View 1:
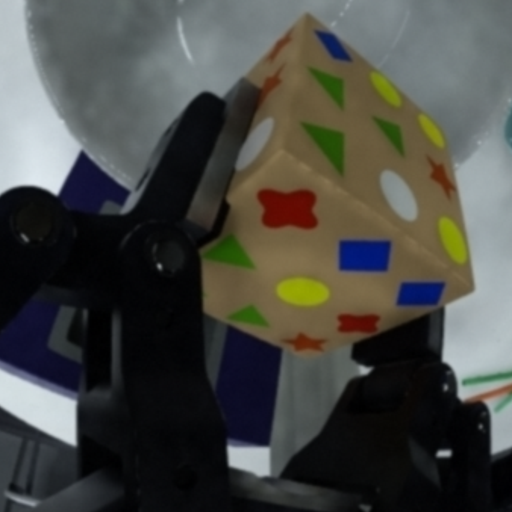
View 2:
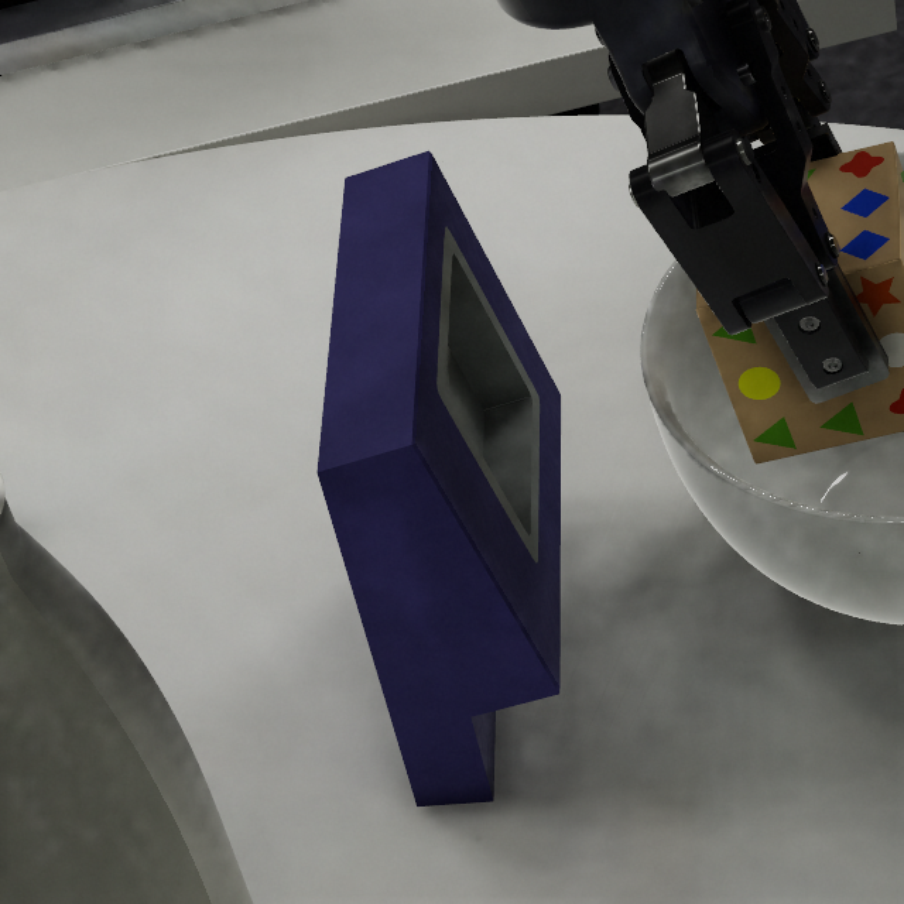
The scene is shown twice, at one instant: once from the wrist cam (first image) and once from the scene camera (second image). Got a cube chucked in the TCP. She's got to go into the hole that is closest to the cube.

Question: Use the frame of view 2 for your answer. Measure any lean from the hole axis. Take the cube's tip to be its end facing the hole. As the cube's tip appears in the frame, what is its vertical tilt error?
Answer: Tip tilted up
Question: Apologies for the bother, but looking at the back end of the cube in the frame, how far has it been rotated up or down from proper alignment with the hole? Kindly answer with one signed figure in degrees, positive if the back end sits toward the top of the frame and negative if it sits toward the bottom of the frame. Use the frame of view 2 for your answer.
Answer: -3°
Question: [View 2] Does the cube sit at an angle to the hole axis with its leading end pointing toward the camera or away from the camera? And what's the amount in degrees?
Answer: toward, 2 deg
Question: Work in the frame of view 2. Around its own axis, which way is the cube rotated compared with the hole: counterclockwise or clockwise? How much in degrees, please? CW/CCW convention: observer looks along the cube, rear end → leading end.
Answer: clockwise, 4 deg
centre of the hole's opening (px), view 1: (154, 302)
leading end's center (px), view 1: (246, 243)
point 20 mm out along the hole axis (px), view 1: (175, 289)
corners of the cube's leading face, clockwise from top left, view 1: (191, 135), (321, 217), (308, 361), (133, 279)
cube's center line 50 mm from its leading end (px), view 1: (375, 144)
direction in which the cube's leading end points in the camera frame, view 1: [-0.56, 0.55, 0.62]
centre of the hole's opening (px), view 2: (491, 394)
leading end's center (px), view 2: (722, 327)
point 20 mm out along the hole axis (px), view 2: (559, 373)
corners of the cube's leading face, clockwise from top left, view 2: (693, 188), (748, 342), (752, 467), (693, 310)
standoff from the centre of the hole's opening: 0.0662 m
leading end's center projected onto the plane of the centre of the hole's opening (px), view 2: (491, 395)
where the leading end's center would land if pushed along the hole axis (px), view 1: (155, 303)
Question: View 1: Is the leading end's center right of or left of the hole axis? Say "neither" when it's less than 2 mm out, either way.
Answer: neither
